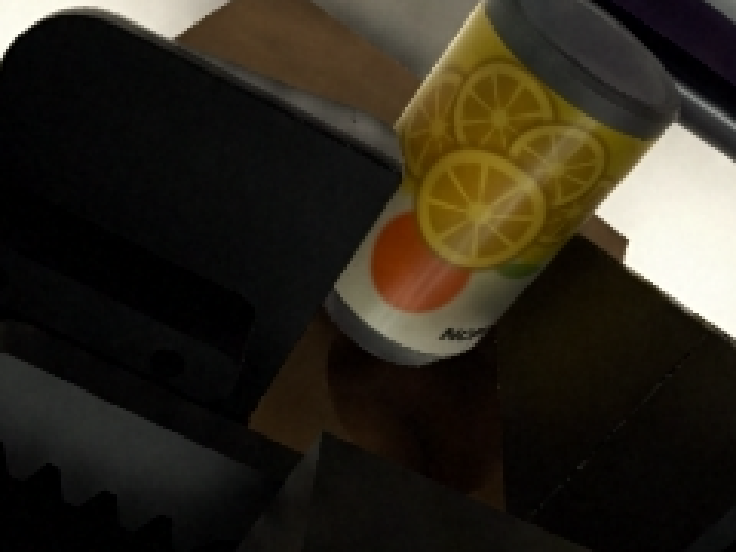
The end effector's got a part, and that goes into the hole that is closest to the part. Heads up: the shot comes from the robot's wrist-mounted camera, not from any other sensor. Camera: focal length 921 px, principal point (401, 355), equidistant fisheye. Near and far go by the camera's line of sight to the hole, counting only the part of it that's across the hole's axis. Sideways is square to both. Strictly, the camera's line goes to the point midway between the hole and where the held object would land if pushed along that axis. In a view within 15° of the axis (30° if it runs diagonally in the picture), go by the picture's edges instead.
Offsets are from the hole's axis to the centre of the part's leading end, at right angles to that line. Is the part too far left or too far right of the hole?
left
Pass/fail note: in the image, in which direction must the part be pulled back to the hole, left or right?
Right
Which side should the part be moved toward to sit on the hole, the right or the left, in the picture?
right
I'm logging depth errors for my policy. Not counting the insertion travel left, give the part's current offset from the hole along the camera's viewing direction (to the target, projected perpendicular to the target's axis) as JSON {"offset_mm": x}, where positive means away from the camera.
{"offset_mm": 2}
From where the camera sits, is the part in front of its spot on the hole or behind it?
behind
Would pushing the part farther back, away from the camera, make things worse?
Yes
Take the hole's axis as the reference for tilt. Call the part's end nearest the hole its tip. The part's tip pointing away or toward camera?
toward
